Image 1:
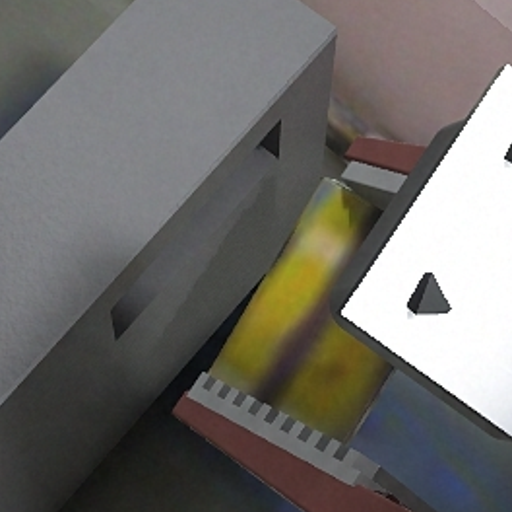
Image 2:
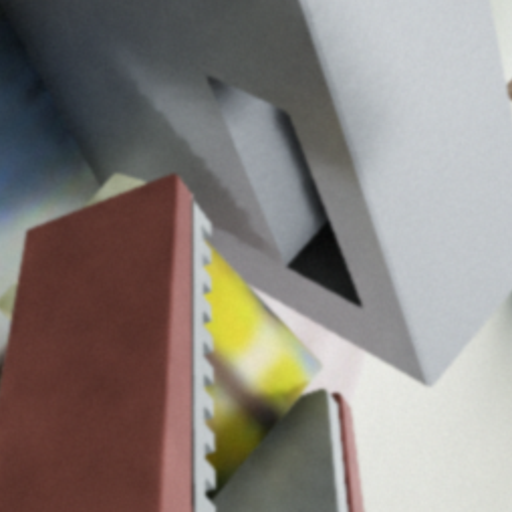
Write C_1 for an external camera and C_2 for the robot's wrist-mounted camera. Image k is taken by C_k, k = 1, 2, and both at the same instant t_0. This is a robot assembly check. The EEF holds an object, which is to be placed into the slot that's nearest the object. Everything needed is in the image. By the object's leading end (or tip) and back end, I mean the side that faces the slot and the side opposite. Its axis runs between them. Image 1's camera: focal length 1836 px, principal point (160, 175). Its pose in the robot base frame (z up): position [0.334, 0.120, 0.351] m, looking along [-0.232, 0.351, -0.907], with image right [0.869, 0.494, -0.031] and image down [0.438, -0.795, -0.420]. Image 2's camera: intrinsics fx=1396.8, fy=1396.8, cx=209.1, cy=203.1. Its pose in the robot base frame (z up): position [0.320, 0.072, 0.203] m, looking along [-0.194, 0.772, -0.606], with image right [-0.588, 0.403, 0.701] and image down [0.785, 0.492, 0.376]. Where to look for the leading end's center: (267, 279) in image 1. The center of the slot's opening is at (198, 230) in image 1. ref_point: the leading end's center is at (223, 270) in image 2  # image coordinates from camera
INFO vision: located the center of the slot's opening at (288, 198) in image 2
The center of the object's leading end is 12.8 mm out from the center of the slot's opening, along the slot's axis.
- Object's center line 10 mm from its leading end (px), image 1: (326, 316)
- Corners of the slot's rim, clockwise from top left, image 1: (281, 118), (278, 159), (115, 342), (110, 308)
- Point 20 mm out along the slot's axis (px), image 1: (305, 311)
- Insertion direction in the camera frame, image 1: [-0.76, -0.58, 0.29]
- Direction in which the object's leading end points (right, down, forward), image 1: [-0.84, -0.51, 0.22]
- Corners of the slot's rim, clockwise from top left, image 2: (205, 74), (292, 113), (363, 309), (285, 266)
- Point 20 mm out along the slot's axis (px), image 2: (184, 310)
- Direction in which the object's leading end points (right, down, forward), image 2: [0.64, -0.73, 0.22]
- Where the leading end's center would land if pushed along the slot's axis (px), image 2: (289, 200)
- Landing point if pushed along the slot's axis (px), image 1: (200, 228)
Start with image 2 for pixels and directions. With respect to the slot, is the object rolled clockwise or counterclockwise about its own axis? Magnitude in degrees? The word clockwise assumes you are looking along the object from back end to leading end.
Counterclockwise, 24°
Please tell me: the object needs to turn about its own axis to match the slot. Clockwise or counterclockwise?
Clockwise
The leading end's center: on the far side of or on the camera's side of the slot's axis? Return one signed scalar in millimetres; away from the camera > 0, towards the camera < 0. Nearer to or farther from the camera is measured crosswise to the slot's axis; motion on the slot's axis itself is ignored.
0
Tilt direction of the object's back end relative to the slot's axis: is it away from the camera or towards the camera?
Away
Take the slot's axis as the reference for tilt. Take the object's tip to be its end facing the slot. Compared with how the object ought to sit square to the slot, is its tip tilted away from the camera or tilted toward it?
Toward it
